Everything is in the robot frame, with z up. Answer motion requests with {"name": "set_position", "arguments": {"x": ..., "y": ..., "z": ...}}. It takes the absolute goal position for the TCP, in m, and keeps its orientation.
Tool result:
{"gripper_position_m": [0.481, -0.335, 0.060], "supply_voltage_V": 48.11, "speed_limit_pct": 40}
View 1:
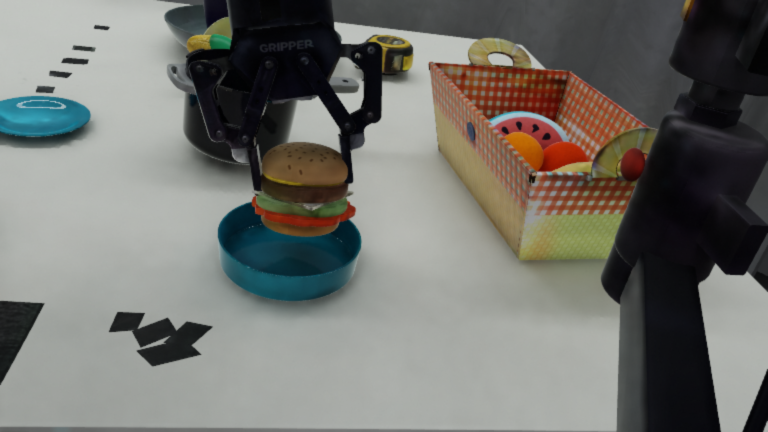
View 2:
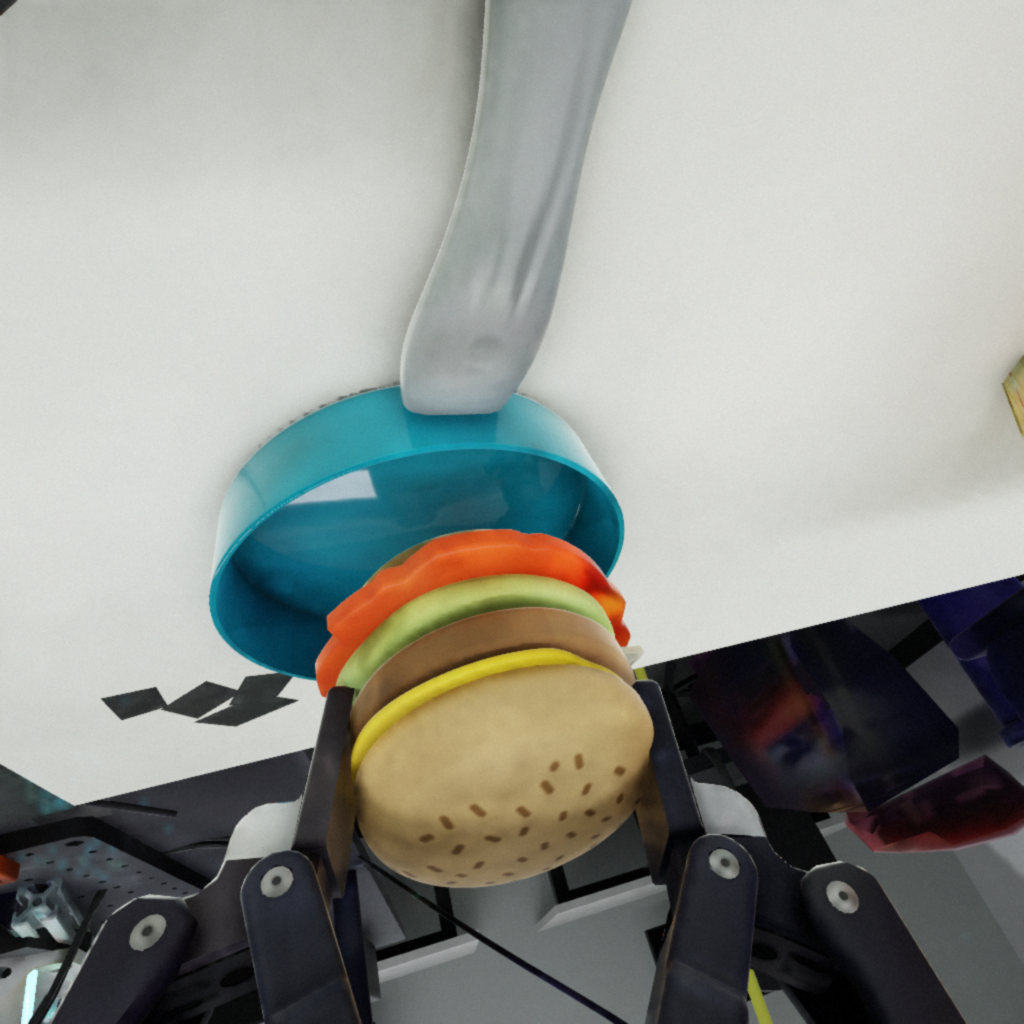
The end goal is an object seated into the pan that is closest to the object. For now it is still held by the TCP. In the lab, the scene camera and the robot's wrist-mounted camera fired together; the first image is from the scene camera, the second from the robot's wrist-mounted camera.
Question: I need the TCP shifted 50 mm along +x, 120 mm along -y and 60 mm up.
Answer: {"name": "set_position", "arguments": {"x": 0.531, "y": -0.455, "z": 0.120}}

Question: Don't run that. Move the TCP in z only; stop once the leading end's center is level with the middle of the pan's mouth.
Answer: {"name": "set_position", "arguments": {"x": 0.481, "y": -0.335, "z": 0.051}}
